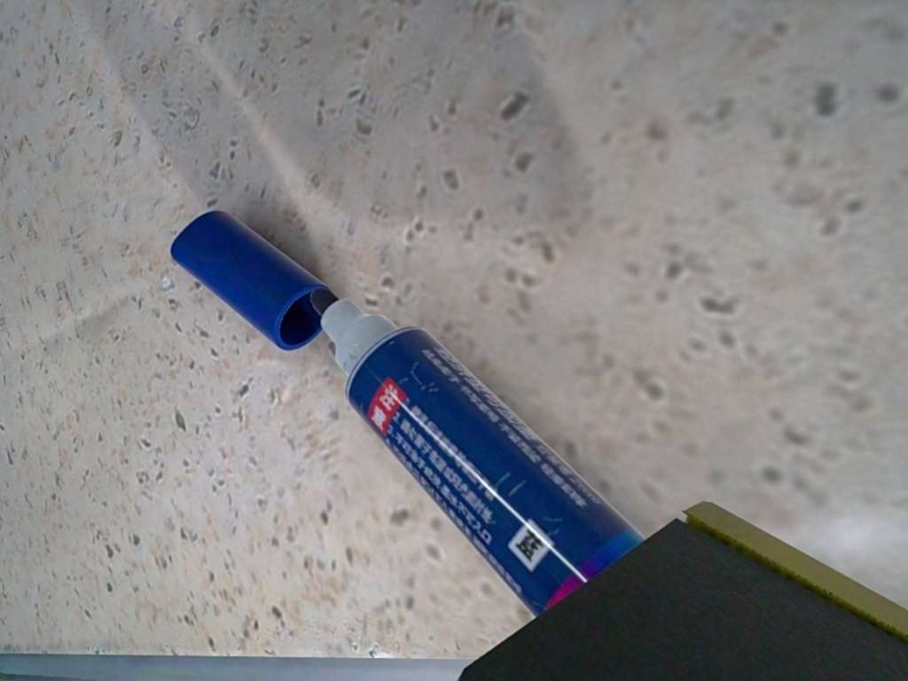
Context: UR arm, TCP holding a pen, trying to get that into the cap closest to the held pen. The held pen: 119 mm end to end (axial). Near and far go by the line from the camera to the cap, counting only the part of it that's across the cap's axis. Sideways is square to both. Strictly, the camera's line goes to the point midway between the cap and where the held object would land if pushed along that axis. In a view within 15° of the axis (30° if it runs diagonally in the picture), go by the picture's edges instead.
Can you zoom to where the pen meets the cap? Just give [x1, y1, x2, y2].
[190, 180, 420, 410]
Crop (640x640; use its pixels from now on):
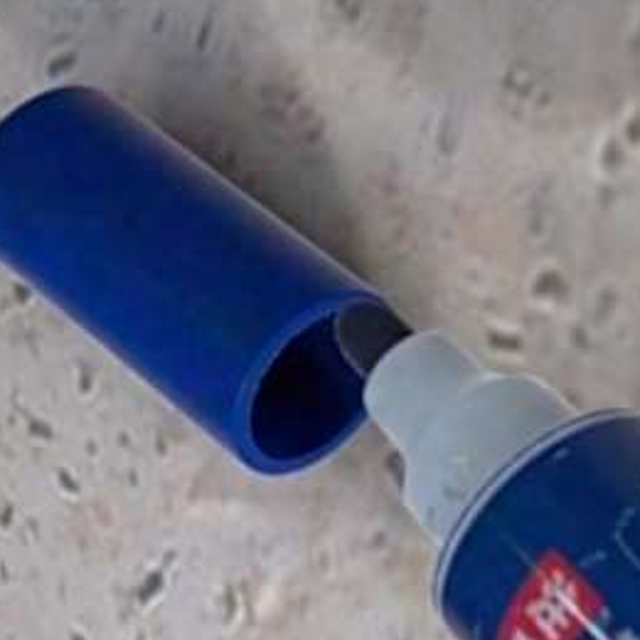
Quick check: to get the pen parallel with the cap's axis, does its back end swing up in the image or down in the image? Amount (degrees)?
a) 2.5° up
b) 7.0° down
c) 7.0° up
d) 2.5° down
c
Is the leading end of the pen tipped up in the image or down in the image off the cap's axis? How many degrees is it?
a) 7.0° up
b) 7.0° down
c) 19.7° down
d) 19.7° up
a
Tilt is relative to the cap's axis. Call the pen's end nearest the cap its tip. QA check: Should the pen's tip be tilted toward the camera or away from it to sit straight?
The tip should be tilted 4.4° toward the camera.
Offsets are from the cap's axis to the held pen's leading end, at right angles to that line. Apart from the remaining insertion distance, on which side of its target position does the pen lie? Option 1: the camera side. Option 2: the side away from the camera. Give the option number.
1
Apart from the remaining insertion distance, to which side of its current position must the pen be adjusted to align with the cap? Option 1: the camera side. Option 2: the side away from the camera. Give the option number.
2
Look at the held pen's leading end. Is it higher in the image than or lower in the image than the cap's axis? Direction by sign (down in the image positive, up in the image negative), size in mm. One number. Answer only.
-5
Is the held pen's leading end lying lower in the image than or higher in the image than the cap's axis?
Higher
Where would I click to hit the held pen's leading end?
(346,309)
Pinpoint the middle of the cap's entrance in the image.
(319,385)
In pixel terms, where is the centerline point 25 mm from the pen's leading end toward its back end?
(565,538)
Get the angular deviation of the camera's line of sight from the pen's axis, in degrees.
50.7°
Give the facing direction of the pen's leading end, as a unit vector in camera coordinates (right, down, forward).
[-0.63, -0.60, 0.50]
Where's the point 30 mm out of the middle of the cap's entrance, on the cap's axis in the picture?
(618,622)
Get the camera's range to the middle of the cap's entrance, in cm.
16.5 cm
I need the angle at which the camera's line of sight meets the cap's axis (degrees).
55.5°
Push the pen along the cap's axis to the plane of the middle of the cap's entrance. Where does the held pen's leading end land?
(310,281)
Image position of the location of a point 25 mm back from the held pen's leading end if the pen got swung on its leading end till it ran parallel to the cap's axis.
(609,510)
